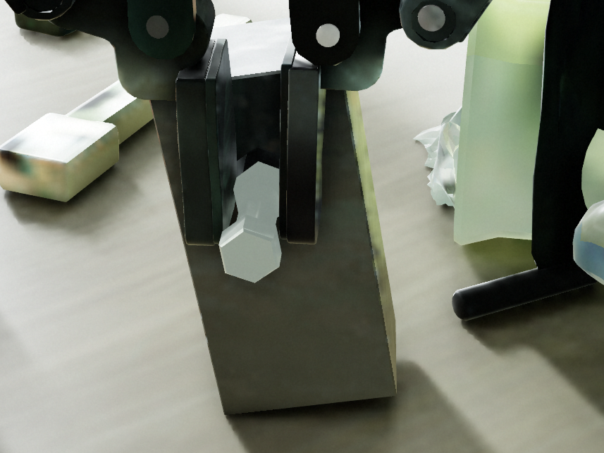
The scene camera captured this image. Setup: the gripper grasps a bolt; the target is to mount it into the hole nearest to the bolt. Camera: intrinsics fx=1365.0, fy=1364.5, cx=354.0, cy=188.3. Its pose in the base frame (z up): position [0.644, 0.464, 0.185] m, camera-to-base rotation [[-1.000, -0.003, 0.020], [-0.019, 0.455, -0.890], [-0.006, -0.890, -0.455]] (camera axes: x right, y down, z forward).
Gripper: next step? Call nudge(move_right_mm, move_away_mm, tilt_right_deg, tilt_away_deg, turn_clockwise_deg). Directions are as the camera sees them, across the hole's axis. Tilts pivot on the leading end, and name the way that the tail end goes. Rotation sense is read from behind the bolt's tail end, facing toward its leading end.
nudge(-0.7, -1.9, 1, 1, 0)

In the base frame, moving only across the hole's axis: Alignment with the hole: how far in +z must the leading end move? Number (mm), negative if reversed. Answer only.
+2.0

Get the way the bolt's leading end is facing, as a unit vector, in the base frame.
[-0.02, -1.00, -0.02]

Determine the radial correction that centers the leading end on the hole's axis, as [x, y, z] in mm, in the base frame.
[0.3, 0.0, 2.0]

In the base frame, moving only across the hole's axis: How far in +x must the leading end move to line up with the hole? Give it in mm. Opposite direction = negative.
+0.3

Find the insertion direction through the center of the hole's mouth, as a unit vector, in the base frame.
[0.00, -1.00, 0.00]

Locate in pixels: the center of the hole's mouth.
(262, 174)

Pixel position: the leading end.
(263, 186)

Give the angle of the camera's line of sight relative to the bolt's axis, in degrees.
27

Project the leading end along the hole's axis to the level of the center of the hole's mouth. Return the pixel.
(264, 183)

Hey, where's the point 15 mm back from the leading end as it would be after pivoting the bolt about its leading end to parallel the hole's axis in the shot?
(257, 221)

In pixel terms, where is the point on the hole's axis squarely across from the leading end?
(262, 177)
